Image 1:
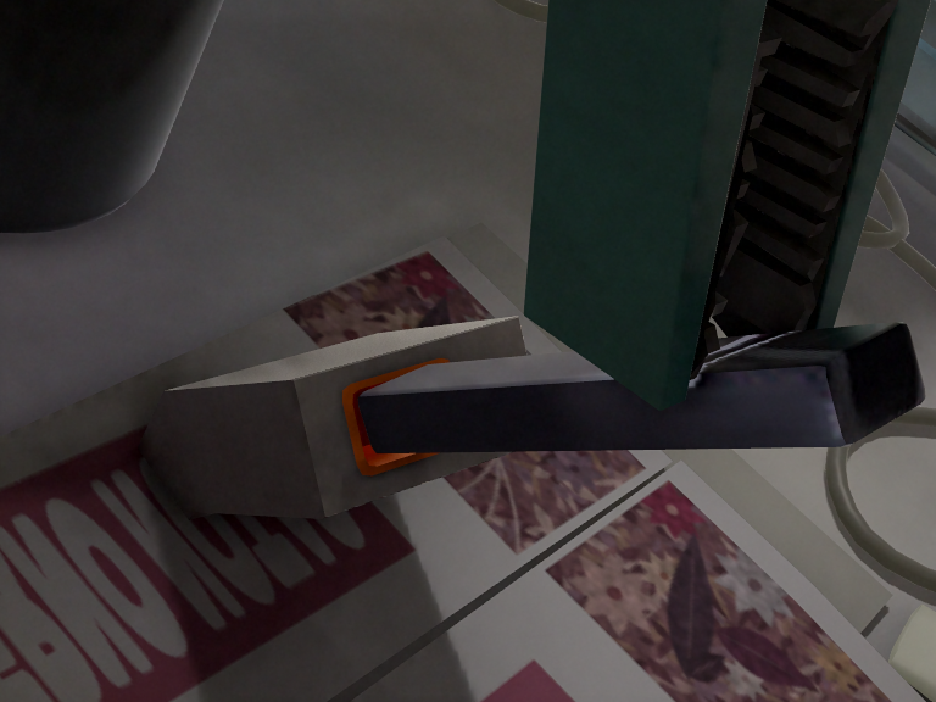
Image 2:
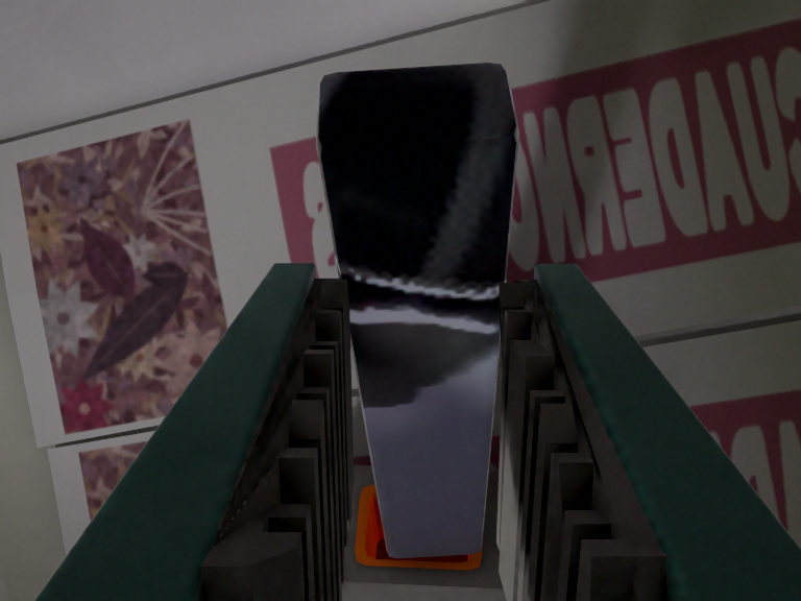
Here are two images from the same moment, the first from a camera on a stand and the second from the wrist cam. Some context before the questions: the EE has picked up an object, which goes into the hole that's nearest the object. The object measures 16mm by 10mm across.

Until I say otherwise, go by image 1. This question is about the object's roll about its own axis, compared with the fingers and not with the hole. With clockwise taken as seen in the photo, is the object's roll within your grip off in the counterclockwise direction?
Yes
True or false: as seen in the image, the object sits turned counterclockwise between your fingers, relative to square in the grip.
True
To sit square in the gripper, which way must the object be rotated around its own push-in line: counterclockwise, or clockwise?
It must be rotated clockwise, by 3 degrees.
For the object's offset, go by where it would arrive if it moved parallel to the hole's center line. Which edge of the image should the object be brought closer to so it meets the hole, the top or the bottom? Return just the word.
bottom
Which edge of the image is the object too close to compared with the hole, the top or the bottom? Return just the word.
top
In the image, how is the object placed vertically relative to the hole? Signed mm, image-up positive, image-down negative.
+1.2 mm
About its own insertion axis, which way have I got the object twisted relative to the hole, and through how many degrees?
Counterclockwise, through 5 degrees.
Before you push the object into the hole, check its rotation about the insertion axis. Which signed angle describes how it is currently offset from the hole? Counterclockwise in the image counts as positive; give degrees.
+5°
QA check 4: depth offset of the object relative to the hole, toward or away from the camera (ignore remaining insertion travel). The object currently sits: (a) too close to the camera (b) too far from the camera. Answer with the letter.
a
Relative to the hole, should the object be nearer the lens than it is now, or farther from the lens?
Farther
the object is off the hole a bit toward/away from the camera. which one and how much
toward, 2.8 mm
